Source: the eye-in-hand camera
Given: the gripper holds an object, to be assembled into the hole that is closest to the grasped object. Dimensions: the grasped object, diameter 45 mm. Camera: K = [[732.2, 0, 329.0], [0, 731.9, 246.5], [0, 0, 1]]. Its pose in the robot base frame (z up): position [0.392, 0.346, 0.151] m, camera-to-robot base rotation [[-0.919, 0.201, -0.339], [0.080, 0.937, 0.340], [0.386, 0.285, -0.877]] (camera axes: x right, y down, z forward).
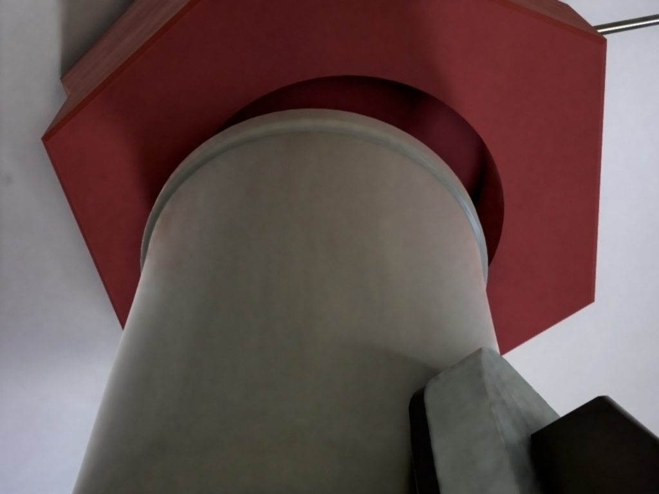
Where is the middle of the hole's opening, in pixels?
(343, 229)
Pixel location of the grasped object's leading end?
(315, 262)
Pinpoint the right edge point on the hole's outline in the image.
(503, 216)
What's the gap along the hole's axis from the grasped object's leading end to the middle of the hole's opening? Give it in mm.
12.1 mm
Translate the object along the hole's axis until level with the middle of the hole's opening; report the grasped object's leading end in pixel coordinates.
(312, 216)
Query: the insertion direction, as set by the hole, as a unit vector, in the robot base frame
[-0.35, -0.24, -0.90]
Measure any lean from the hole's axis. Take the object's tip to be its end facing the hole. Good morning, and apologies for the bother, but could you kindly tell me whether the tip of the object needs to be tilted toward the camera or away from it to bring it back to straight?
Toward
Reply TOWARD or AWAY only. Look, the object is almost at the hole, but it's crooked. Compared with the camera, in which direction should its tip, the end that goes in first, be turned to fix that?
TOWARD
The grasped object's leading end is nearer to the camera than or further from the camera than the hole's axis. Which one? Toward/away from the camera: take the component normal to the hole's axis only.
nearer
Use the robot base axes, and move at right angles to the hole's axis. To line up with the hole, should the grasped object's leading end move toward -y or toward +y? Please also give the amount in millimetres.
2.7 mm +y
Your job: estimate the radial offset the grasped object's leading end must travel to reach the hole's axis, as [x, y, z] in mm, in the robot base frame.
[-4.4, 2.7, 1.0]
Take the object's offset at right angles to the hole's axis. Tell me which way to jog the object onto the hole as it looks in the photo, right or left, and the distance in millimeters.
Right, 4.5 millimeters
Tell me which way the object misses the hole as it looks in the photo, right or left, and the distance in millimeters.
Left, 4.5 millimeters
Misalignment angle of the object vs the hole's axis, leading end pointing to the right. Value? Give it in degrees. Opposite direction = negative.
3
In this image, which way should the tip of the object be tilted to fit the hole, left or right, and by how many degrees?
Left, 3 degrees
